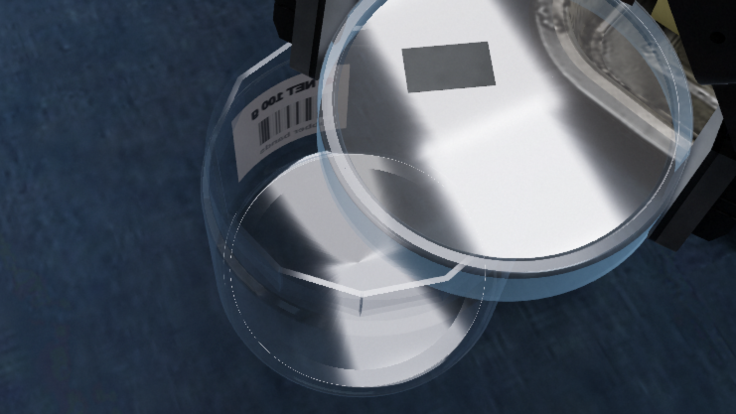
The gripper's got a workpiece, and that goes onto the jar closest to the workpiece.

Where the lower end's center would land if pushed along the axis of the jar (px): (490, 150)
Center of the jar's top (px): (367, 150)

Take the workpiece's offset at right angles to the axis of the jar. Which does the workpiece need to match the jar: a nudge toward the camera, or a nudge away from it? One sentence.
It needs a nudge toward the camera.

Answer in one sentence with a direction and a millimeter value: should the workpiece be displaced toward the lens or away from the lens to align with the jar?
It should be displaced 6 mm toward the lens.
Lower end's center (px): (496, 130)
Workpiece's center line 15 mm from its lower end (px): (505, 98)
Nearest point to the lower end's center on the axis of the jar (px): (369, 129)

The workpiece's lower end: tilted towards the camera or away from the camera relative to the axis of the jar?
Away
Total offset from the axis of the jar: 29 mm
